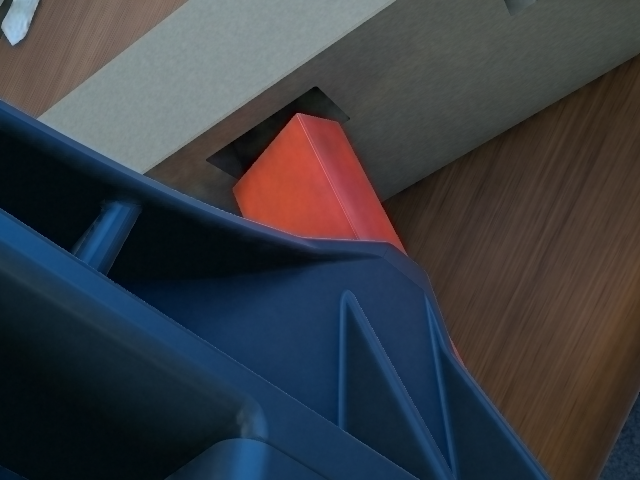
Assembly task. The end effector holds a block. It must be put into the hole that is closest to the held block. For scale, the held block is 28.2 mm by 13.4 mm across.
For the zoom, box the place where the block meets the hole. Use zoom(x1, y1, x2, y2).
zoom(110, 10, 370, 270)
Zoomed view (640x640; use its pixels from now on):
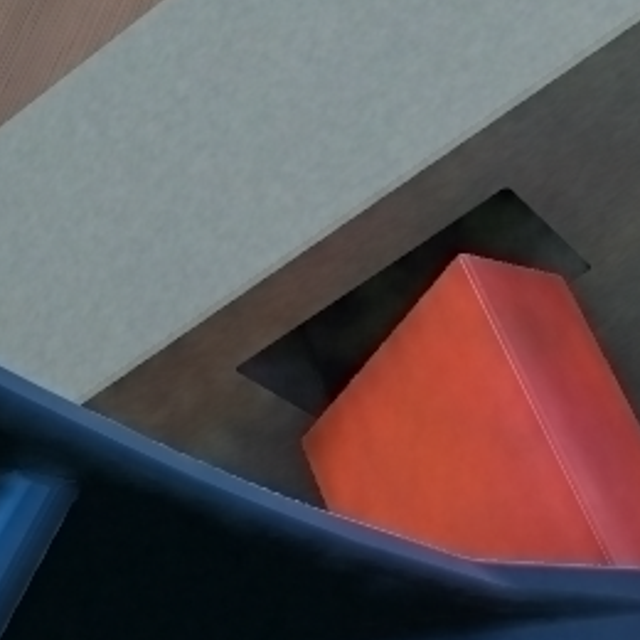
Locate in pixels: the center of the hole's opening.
(415, 317)
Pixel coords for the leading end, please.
(427, 358)
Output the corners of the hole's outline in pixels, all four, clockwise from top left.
(232, 369), (507, 185), (593, 268), (337, 430)
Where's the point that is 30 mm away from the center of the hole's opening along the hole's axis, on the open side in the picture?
(509, 573)
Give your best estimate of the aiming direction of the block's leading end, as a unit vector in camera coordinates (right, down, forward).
[-0.38, -0.83, 0.42]
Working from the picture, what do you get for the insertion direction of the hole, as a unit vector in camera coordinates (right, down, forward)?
[-0.31, -0.84, 0.44]
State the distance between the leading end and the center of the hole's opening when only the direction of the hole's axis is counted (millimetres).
5 mm
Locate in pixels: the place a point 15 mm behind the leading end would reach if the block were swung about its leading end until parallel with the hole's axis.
(473, 484)
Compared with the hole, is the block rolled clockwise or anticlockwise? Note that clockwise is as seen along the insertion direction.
anticlockwise
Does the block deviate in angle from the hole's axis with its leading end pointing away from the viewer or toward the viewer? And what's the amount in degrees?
toward, 1°
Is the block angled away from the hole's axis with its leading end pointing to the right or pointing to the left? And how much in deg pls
left, 4°
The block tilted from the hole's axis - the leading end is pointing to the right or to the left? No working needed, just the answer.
left
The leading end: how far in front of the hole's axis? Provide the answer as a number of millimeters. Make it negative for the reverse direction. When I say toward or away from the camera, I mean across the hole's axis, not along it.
0
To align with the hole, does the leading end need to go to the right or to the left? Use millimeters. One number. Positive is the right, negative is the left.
0
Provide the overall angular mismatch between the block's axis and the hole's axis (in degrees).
4°
